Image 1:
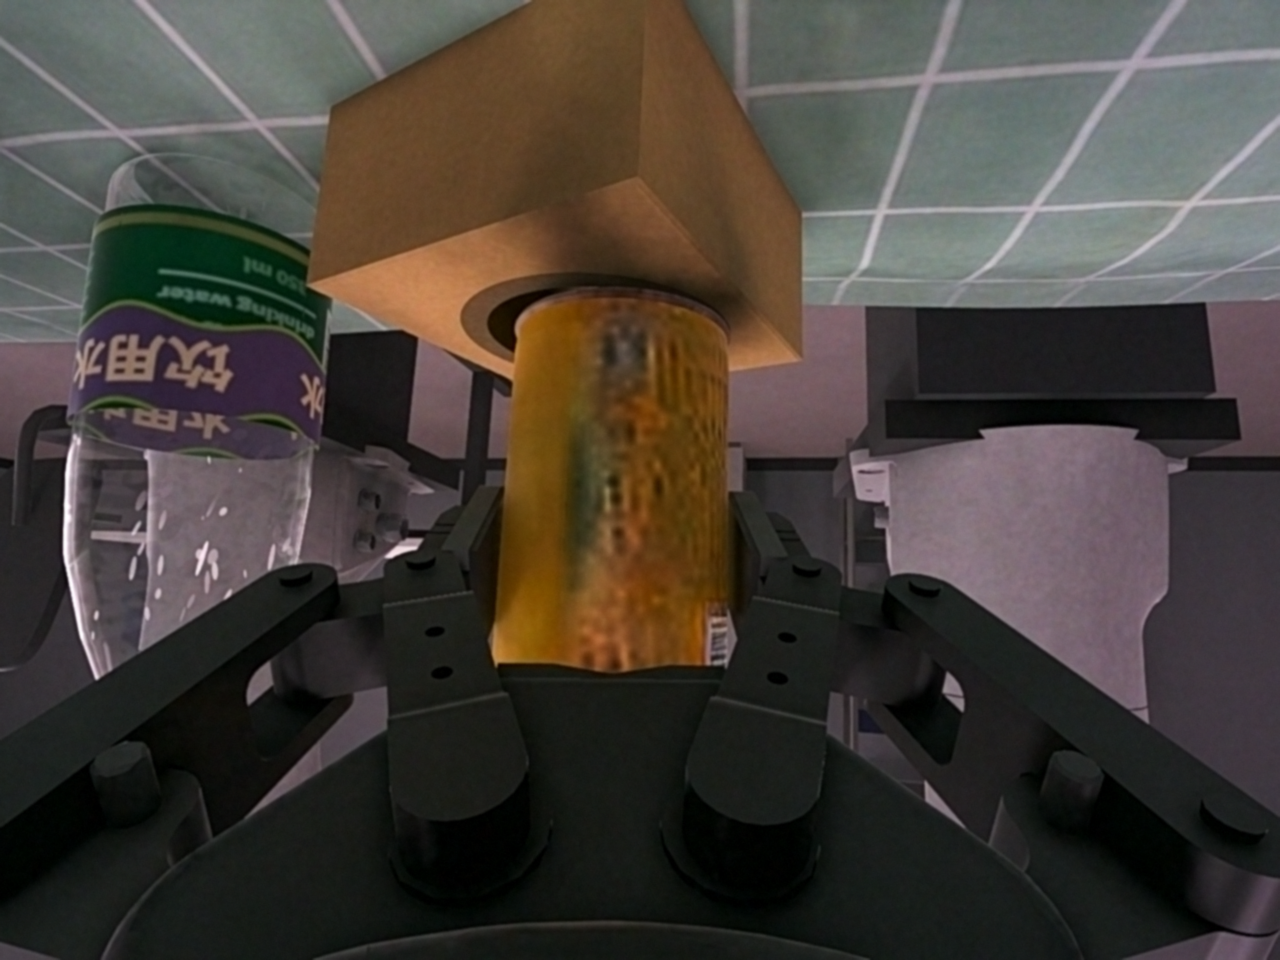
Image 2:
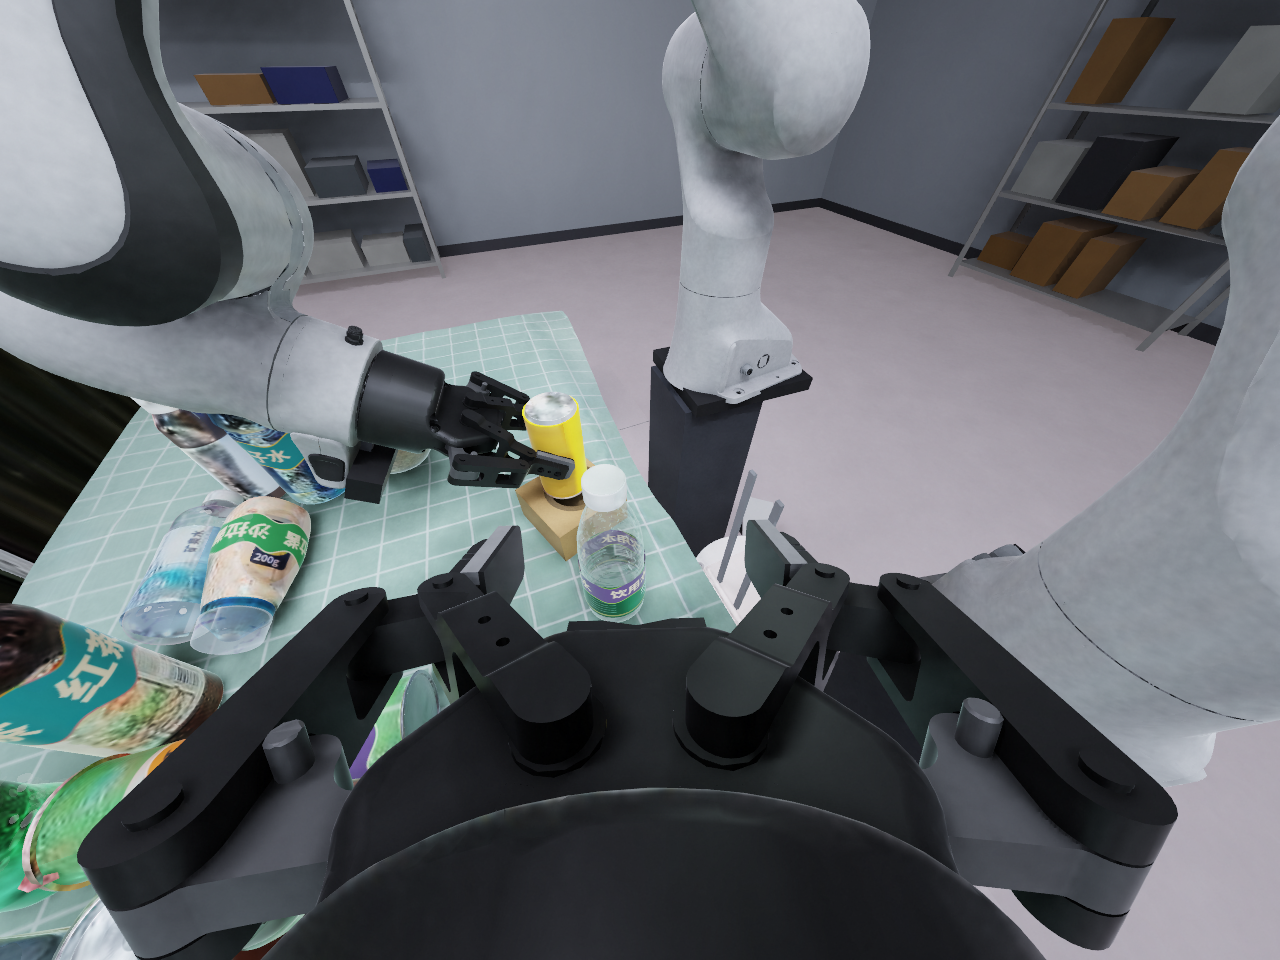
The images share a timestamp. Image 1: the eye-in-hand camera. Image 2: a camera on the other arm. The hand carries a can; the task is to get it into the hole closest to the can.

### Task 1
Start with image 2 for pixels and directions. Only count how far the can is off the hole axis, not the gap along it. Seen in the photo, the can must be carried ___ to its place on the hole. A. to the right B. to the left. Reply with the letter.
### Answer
A
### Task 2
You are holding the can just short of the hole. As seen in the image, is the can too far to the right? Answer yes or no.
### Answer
No
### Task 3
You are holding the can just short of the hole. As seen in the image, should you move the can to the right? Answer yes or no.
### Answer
Yes
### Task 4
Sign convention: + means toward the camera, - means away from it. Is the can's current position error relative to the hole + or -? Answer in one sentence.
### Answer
The error is -.
